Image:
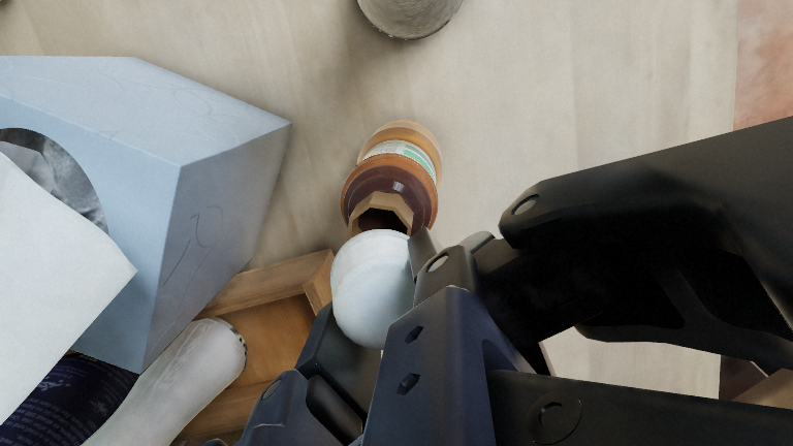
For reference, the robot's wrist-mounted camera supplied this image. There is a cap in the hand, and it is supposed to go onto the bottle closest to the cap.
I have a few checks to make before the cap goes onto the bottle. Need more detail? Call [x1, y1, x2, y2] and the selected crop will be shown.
[250, 170, 460, 380]
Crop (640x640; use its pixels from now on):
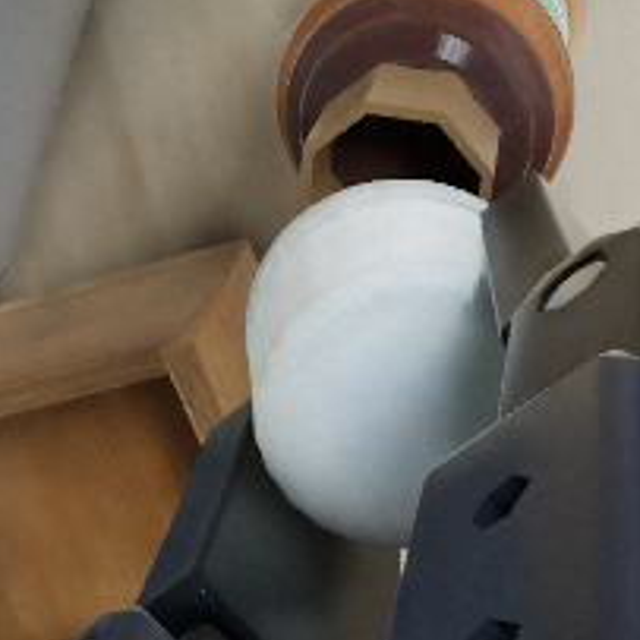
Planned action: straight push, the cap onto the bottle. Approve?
Not yet. Tilt the cap's back end 11 deg to the left and 4 deg away from the viewer, pivoting on its leading end. Shift the cap 4.3 mm to the left. Then guide it straight on.
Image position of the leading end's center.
(398, 320)
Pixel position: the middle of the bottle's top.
(393, 197)
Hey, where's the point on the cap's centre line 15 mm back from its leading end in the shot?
(411, 394)
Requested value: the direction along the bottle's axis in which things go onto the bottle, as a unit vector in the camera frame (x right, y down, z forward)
[0.08, -0.35, 0.93]
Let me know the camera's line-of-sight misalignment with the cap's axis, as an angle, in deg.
26 deg
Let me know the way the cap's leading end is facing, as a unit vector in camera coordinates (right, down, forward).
[-0.11, -0.32, 0.94]
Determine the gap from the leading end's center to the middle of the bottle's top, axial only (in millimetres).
28.6 mm
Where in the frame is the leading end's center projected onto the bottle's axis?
(357, 305)
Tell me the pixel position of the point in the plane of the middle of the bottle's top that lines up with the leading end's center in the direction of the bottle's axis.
(427, 210)
